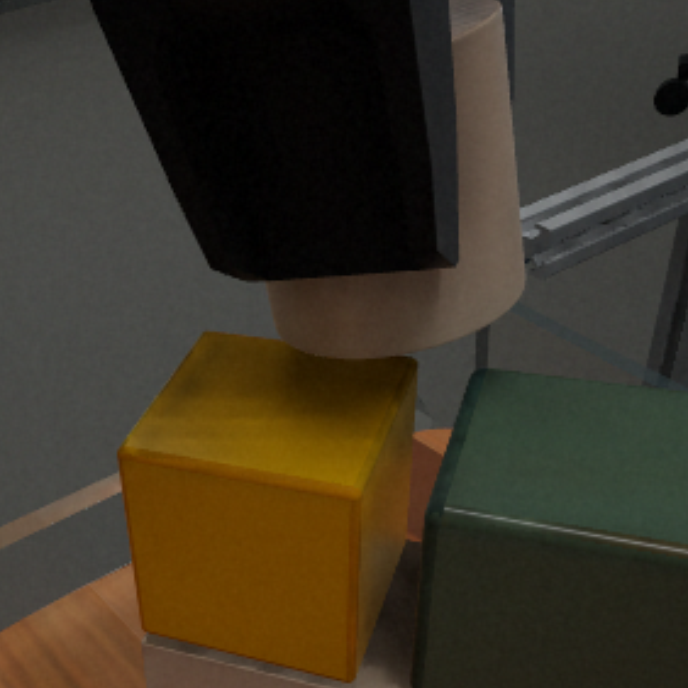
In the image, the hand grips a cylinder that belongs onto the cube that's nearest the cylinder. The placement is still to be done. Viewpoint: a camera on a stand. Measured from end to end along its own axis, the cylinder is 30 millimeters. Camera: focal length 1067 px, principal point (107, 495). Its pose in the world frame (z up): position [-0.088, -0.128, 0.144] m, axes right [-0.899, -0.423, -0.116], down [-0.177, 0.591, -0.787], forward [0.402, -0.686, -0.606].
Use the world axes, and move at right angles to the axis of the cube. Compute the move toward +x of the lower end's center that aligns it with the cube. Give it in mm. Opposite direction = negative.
10.6
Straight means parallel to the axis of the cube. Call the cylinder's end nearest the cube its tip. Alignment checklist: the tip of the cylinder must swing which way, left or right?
left
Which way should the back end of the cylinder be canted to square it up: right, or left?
It should be canted right.
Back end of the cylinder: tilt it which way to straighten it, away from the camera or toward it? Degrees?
Toward the camera, 4°
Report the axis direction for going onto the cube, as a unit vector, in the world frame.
[0.00, 0.00, -1.00]
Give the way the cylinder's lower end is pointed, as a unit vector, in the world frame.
[-0.19, 0.01, -0.98]
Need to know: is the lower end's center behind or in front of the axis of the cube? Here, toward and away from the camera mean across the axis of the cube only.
behind
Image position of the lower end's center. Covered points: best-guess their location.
(395, 301)
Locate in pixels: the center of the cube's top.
(271, 398)
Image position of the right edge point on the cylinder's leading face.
(525, 277)
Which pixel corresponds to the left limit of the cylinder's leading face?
(275, 323)
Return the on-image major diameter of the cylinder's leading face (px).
255 px
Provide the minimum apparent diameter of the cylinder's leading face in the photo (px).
102 px
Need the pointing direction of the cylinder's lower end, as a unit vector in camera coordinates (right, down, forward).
[0.28, 0.81, 0.51]
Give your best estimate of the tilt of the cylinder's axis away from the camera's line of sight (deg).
65°
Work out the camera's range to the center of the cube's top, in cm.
12.6 cm
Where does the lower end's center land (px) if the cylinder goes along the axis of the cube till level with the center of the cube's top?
(393, 348)
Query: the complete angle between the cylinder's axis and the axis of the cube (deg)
11°
